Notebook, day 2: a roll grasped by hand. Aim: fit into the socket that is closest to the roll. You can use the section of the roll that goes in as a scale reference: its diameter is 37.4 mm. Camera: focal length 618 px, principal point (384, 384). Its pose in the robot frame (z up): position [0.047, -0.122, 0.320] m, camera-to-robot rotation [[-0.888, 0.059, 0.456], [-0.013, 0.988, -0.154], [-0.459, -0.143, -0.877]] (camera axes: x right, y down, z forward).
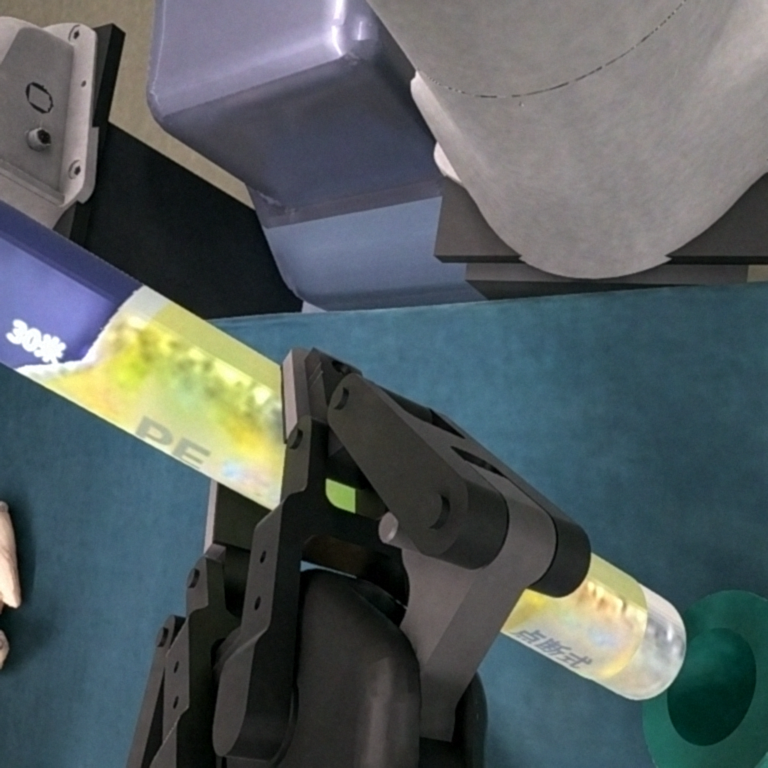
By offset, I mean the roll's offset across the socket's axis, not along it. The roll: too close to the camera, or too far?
Too far
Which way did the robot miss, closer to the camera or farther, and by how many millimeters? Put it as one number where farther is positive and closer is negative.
+15.1 mm
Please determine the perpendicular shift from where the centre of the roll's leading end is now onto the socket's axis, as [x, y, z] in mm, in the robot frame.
[-8.3, 0.3, 12.5]
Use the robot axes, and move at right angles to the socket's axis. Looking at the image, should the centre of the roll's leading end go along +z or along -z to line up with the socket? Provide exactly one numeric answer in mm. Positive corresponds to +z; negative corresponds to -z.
+12.5
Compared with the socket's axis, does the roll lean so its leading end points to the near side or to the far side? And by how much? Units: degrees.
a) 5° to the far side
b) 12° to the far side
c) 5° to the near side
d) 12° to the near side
b
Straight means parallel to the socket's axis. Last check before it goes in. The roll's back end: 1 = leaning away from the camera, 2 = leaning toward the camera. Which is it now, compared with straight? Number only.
2
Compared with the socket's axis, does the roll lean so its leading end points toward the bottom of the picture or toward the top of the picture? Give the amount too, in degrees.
0°
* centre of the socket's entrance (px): (708, 683)
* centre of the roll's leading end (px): (645, 648)
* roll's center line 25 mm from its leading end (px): (591, 617)
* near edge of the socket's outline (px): (749, 706)
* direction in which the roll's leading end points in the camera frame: [0.83, 0.51, 0.23]
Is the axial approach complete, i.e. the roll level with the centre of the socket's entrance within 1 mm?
no
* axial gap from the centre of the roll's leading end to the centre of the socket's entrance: 14.5 mm
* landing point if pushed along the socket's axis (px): (681, 668)
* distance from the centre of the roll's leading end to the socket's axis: 15.1 mm
